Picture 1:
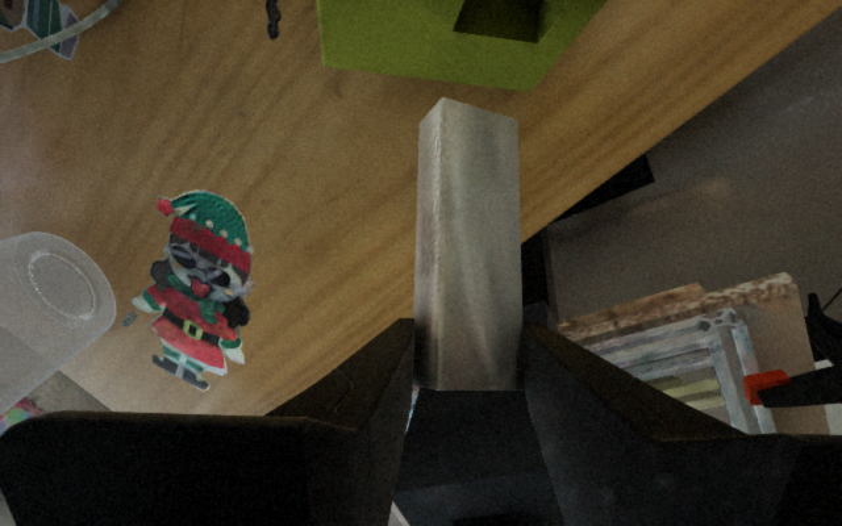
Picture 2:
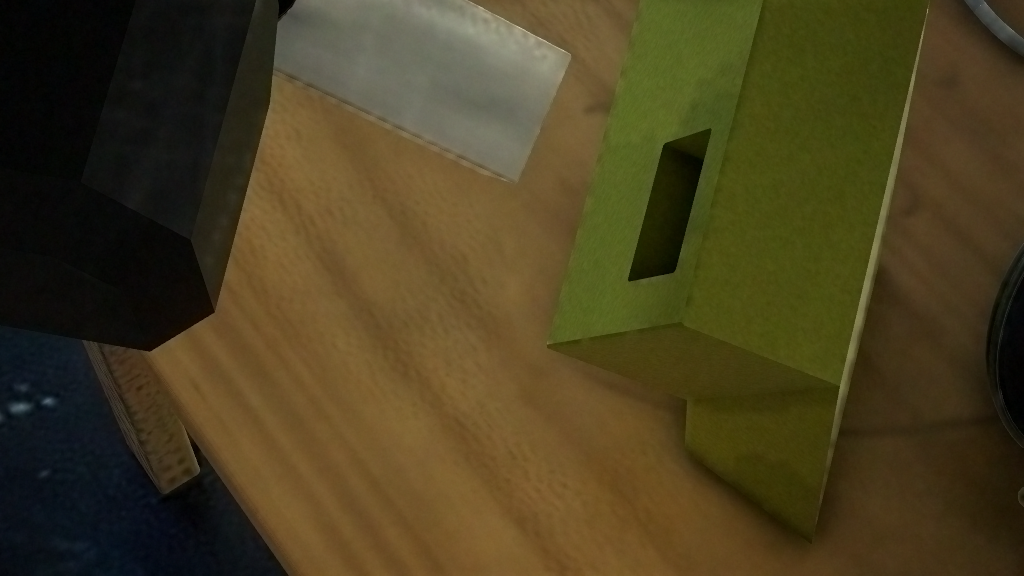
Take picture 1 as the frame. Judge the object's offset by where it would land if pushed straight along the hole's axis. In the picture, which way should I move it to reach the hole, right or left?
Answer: right
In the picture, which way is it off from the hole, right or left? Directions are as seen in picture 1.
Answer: left
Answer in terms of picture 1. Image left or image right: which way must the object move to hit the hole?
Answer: Image right
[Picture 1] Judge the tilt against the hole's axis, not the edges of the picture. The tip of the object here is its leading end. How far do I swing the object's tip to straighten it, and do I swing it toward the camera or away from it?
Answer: 6°, toward the camera
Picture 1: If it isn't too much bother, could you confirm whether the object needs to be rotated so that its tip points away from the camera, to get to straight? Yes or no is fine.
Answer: No
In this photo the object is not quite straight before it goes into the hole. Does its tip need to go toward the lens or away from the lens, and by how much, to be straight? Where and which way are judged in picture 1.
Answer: Toward the lens, 6°
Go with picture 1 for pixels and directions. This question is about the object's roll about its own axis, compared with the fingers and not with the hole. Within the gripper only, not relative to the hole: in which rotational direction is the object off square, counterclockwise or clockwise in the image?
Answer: Clockwise
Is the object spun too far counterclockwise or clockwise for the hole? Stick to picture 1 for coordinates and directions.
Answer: Clockwise
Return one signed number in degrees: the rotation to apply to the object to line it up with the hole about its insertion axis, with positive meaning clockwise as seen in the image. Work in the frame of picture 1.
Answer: -14
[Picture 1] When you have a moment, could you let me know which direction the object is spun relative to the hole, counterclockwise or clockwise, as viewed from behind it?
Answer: Clockwise
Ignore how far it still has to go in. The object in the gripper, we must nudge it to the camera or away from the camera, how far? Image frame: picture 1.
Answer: To the camera, 5.7 mm.
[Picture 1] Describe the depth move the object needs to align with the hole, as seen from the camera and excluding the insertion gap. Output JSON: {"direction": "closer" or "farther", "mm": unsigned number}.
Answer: {"direction": "closer", "mm": 5.7}
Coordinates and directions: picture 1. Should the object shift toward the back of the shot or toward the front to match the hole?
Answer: Toward the front
